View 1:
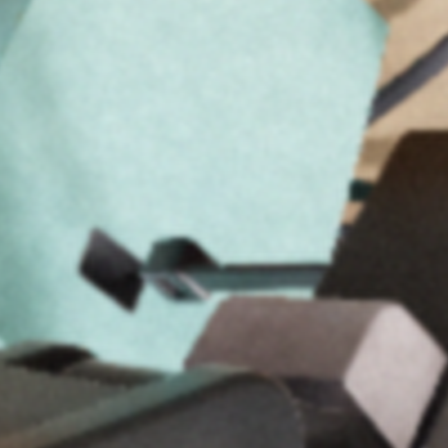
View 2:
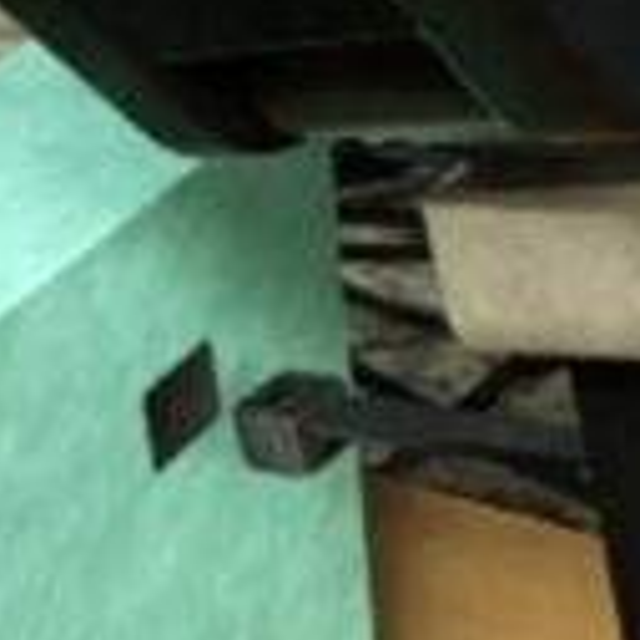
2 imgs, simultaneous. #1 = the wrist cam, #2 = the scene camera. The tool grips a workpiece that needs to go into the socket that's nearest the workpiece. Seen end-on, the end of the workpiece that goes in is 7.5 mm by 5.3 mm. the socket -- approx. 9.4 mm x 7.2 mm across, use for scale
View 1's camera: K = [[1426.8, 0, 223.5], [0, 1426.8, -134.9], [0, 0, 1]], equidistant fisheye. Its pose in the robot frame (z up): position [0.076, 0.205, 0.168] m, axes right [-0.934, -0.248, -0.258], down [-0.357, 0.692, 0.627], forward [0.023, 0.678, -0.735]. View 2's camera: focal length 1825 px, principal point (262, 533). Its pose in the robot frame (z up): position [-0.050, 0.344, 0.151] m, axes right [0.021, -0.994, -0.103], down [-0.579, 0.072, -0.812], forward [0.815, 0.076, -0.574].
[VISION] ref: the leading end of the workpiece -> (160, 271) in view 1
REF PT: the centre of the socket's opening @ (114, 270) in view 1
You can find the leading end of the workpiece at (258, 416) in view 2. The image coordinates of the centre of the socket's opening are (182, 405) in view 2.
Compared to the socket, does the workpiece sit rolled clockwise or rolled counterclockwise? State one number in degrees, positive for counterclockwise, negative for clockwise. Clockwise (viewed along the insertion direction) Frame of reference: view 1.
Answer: +1
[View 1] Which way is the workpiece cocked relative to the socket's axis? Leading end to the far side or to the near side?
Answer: far side
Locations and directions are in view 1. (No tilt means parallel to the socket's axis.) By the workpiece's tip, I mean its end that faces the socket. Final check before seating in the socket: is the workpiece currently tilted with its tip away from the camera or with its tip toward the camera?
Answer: It is tilted with its tip 3° away from the camera.
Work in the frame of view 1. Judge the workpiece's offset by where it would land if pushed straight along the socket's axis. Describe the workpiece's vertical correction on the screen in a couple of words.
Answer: Move it up
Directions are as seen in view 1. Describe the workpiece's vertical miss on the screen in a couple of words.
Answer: Too far down
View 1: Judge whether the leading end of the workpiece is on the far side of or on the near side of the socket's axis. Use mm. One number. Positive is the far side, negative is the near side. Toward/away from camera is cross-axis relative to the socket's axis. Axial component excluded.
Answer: 0
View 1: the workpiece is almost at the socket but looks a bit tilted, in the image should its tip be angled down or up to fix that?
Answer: its tip should be angled down.
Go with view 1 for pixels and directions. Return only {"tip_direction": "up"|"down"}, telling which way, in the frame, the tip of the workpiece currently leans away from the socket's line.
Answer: {"tip_direction": "up"}
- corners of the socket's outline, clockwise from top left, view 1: (96, 227), (148, 268), (132, 313), (77, 272)
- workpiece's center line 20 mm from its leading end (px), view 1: (281, 273)
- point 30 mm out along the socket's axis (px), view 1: (282, 207)
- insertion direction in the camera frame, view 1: [-0.68, 0.42, 0.60]
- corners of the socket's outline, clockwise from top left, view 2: (143, 395), (208, 338), (218, 414), (156, 473)
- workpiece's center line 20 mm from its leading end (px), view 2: (468, 444)
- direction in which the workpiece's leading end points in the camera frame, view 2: [-0.73, -0.14, 0.67]
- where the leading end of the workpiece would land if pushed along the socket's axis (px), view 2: (170, 396)
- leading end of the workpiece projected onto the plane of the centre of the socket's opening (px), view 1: (117, 286)
